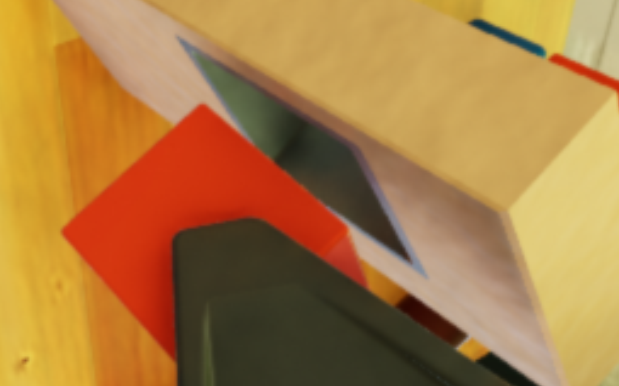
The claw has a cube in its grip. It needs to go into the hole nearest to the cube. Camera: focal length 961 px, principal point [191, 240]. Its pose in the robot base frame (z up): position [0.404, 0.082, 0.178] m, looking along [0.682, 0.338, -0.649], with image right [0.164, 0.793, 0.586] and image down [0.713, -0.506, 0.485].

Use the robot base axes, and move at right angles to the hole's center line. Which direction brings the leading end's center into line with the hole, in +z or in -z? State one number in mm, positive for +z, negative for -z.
-8.1
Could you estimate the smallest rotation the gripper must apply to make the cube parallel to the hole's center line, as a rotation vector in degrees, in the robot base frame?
[-3, -1, 3]
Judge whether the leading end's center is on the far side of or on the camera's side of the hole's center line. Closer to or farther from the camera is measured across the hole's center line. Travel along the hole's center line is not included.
Camera's side
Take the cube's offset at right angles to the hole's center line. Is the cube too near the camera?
Yes
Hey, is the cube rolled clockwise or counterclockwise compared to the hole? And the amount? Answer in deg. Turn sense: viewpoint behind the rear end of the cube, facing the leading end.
Clockwise, 8.5°
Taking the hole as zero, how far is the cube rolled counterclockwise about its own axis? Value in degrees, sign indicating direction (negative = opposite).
-8.5
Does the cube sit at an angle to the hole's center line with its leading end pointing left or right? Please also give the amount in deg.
Right, 4.6°
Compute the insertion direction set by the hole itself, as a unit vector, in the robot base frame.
[-0.35, 0.94, 0.00]
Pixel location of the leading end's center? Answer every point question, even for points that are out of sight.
[294, 208]
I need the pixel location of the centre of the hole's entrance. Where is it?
[302, 158]
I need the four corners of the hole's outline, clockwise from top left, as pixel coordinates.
[189, 49], [350, 148], [414, 265], [268, 165]
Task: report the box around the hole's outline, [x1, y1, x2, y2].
[189, 49, 414, 265]
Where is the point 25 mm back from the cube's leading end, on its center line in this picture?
[168, 322]
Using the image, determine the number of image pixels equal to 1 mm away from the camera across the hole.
1.4
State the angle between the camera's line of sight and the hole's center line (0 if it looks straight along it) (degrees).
77.6°
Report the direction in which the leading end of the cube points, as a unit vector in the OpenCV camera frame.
[0.74, -0.67, 0.08]
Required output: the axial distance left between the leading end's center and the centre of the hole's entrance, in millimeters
8.0 mm
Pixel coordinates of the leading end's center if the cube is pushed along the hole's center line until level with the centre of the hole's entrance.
[331, 169]
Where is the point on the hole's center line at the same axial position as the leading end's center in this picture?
[267, 195]
